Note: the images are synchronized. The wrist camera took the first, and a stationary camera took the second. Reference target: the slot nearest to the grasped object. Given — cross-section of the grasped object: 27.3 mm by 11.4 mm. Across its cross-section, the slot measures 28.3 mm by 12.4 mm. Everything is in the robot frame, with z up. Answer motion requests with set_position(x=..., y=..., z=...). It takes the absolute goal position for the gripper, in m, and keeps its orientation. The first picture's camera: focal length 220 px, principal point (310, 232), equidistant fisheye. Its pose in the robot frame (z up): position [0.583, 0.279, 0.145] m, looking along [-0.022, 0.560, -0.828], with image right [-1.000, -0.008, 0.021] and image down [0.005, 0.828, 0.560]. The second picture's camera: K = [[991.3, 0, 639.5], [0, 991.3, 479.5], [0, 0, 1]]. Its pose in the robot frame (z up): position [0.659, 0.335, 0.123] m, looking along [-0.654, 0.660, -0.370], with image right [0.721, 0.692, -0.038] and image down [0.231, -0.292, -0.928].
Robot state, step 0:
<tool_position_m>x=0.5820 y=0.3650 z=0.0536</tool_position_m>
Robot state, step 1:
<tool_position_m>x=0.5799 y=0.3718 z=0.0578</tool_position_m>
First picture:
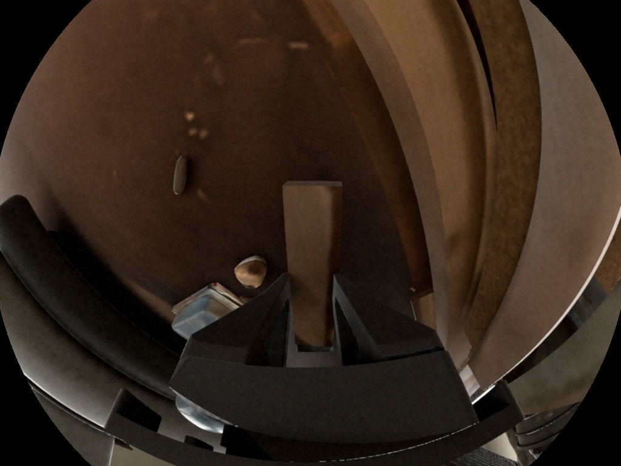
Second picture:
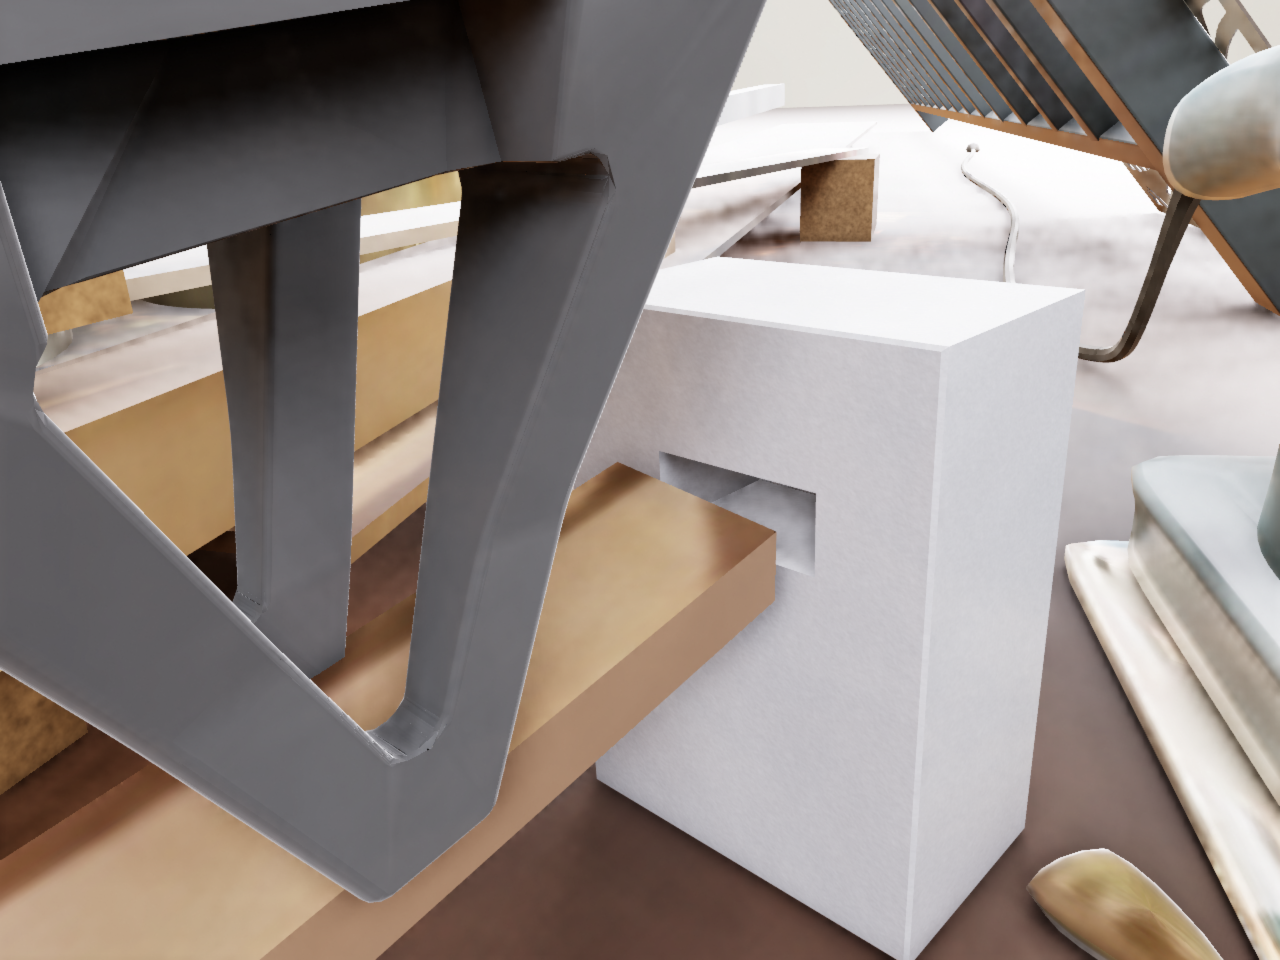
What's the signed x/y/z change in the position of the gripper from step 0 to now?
x=-0.0021 y=0.0068 z=0.0042
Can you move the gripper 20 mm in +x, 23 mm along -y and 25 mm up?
set_position(x=0.5999, y=0.3488, z=0.0828)
